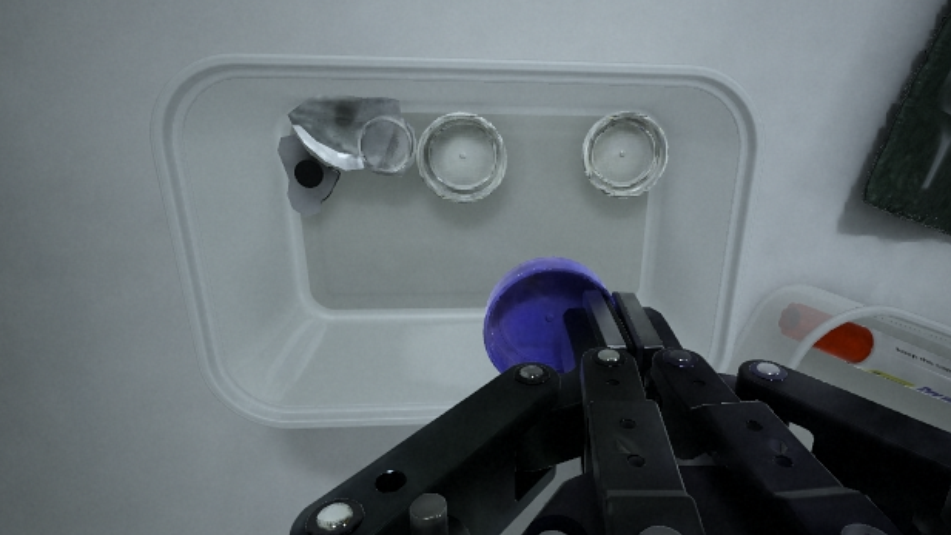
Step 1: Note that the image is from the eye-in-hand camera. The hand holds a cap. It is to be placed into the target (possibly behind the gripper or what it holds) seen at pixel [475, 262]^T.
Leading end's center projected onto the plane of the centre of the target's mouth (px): [547, 308]
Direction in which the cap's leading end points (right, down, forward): [-0.07, -0.33, 0.94]
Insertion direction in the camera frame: [-0.09, -0.34, 0.94]

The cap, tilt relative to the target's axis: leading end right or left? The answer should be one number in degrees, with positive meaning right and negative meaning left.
1.1

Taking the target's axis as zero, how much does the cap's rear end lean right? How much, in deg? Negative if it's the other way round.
-1.1
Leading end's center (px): [549, 316]
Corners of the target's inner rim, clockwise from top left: [145, 63], [768, 78], [716, 407], [220, 424]

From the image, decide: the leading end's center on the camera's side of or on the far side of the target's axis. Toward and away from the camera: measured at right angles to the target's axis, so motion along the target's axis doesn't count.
Far side

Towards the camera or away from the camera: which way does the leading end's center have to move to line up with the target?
Towards
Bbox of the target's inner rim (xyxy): [145, 63, 768, 424]

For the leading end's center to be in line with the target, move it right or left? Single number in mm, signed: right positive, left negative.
-21
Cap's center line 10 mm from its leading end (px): [552, 330]
